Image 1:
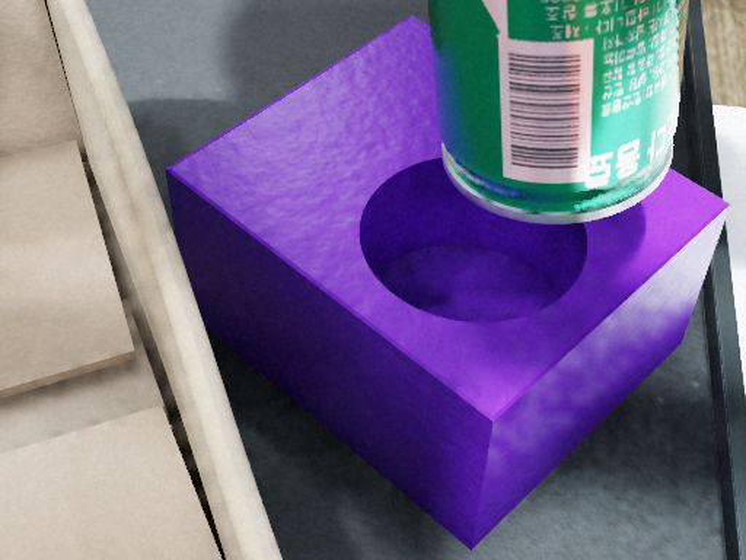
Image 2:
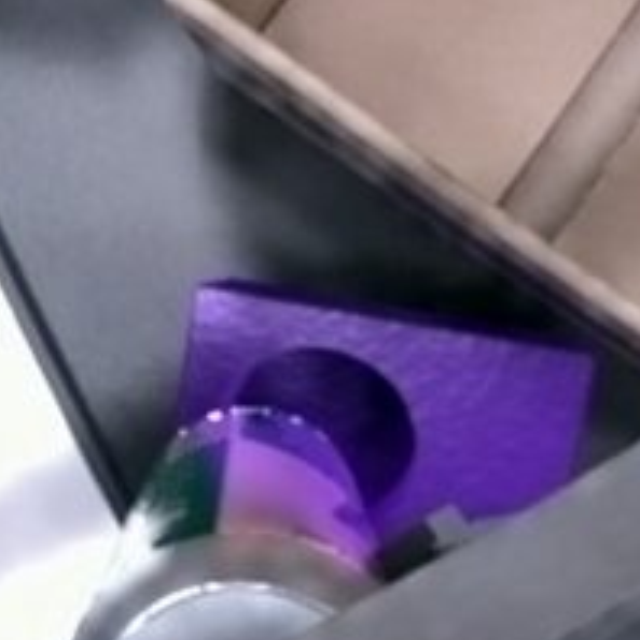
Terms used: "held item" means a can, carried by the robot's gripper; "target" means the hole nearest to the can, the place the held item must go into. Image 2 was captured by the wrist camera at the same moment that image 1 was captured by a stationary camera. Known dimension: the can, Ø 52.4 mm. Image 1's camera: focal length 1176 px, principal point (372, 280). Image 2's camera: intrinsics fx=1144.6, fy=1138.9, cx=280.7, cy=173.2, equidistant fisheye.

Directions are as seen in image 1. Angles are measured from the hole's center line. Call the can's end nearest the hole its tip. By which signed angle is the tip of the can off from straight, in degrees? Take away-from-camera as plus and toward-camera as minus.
-3°
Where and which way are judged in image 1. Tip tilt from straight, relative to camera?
3° toward the camera.
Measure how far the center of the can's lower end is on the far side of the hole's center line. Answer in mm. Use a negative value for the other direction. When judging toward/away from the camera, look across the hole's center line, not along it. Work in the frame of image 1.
4.9
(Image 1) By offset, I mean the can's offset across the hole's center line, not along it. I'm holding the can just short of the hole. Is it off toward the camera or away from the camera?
It's off away from the camera.
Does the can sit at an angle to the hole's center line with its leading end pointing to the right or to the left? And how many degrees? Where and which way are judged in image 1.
8° right
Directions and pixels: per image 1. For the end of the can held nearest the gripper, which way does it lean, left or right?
left
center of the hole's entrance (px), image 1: (473, 233)
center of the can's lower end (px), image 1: (555, 149)
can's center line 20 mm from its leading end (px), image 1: (555, 76)
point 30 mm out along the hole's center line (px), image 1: (484, 141)
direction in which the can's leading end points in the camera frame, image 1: [0.10, 0.71, 0.70]
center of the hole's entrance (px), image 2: (312, 448)
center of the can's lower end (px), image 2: (250, 508)
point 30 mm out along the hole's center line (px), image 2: (300, 470)
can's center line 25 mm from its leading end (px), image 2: (249, 532)
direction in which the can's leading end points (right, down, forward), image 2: [-0.02, 0.07, 1.00]
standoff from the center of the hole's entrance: 26.4 mm
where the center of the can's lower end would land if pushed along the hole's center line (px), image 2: (265, 486)
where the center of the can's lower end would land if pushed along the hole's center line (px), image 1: (540, 229)
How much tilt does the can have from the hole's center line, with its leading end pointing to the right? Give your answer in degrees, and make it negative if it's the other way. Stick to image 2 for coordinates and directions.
-8
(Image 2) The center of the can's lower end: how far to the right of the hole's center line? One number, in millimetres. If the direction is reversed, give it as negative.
-12.7
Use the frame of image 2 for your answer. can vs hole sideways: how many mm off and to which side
12.7 mm, left
